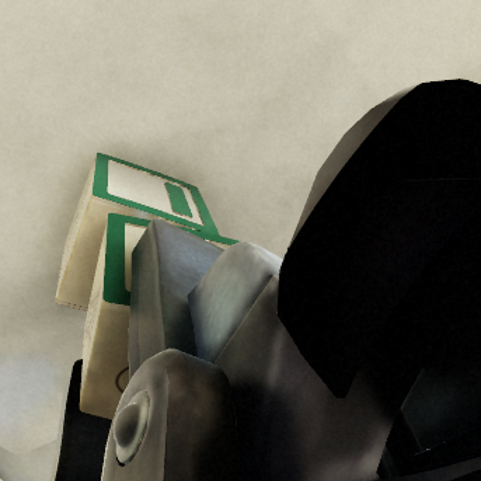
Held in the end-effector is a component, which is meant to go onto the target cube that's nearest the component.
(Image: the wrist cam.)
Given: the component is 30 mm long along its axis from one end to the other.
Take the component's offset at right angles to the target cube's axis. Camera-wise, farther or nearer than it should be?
Farther

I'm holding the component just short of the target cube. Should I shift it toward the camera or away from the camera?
I should shift it toward the camera.

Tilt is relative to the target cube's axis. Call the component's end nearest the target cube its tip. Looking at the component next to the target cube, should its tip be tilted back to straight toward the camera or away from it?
Its tip should be tilted back toward the camera.

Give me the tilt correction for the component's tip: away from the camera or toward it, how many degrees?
Toward the camera, 2°

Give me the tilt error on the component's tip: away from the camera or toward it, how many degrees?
Away from the camera, 2°

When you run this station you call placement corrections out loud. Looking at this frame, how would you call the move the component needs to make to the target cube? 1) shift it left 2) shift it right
1

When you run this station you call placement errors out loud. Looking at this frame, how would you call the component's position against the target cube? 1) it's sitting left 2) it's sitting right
2

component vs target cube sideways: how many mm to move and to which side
6 mm, left

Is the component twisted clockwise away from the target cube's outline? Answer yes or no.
No

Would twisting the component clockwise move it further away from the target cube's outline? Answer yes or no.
No

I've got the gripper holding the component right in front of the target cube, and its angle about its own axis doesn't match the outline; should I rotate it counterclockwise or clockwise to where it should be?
Rotate it 8° clockwise.
